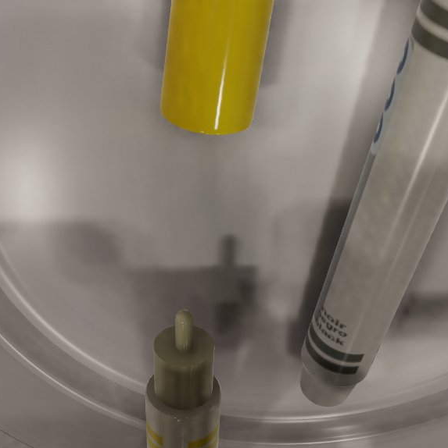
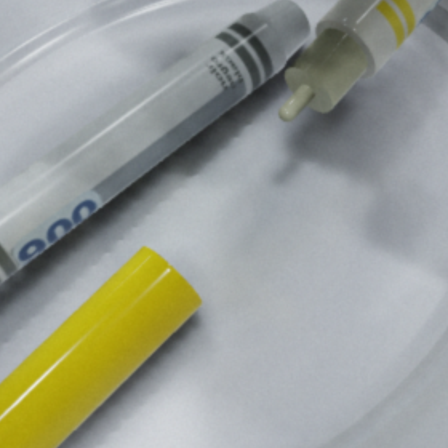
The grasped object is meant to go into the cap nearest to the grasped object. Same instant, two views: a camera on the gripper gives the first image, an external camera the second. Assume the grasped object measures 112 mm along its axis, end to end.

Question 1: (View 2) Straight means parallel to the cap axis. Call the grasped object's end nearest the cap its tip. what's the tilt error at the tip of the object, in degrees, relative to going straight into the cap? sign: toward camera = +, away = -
+5°
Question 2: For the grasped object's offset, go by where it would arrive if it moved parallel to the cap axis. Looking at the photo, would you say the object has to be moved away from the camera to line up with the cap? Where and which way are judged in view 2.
Yes
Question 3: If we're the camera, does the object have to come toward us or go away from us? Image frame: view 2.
away from us
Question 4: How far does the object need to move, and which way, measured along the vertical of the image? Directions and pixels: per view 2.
7 mm toward the bottom
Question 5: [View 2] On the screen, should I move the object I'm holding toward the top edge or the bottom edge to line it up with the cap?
bottom
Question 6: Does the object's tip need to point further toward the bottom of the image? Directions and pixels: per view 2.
No
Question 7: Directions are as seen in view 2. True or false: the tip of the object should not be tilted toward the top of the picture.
False
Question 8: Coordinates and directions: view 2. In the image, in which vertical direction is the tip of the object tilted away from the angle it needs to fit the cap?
Down
